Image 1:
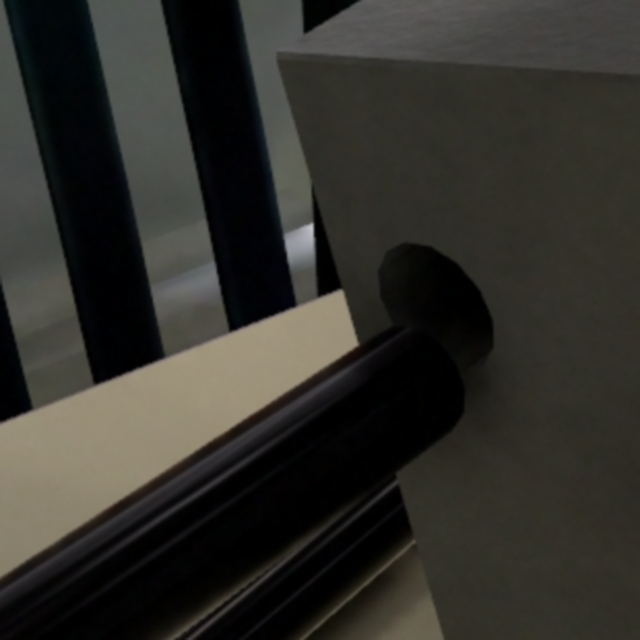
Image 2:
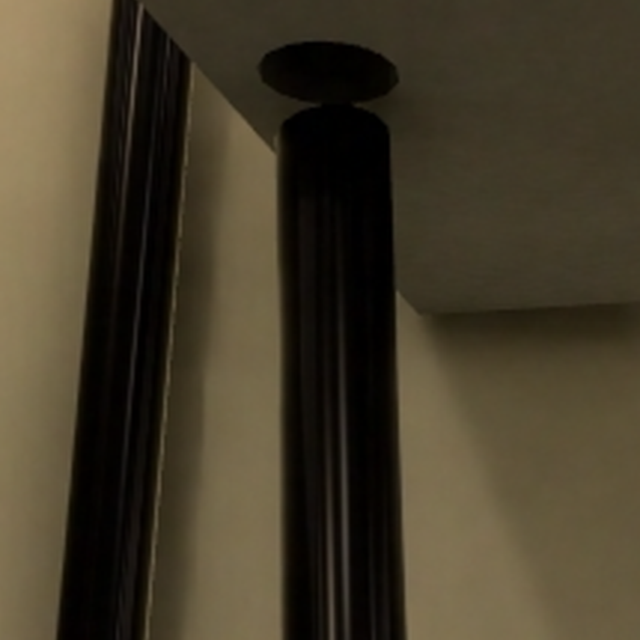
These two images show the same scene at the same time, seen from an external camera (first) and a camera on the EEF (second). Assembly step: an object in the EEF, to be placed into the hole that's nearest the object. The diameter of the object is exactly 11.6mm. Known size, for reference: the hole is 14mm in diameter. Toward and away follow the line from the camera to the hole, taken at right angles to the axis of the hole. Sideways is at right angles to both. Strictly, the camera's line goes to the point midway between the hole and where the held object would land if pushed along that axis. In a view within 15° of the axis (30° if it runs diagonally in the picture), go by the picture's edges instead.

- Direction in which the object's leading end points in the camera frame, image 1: [0.63, -0.33, 0.70]
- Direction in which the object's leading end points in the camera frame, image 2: [-0.01, -0.94, 0.35]
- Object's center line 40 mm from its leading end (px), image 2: (341, 501)
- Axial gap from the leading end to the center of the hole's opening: 4 mm
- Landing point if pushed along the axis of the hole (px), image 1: (438, 362)
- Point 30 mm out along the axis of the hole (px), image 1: (214, 479)
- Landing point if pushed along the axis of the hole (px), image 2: (335, 103)
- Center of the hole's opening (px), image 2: (328, 74)
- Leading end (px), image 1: (413, 382)
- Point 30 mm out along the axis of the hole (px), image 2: (308, 371)

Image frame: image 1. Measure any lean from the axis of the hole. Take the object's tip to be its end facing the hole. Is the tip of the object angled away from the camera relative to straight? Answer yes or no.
yes

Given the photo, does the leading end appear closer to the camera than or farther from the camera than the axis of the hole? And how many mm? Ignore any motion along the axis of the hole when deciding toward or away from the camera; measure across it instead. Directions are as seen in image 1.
Farther, 5 mm
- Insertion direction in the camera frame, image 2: [0.06, -0.99, 0.15]

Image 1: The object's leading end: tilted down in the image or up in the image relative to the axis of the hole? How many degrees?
Down, 2.8°
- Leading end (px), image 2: (333, 139)
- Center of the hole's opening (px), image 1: (434, 307)

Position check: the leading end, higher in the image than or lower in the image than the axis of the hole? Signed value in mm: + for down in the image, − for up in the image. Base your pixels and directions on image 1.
4

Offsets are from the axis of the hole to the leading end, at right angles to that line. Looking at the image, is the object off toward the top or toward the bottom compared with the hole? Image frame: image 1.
It's off toward the bottom of the image.
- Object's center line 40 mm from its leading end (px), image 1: (136, 575)

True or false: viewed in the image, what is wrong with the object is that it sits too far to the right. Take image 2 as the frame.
True

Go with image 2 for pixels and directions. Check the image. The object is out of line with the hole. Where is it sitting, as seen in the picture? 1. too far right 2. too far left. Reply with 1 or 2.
1

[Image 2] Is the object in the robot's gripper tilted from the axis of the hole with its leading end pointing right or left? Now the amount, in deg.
Left, 4.2°
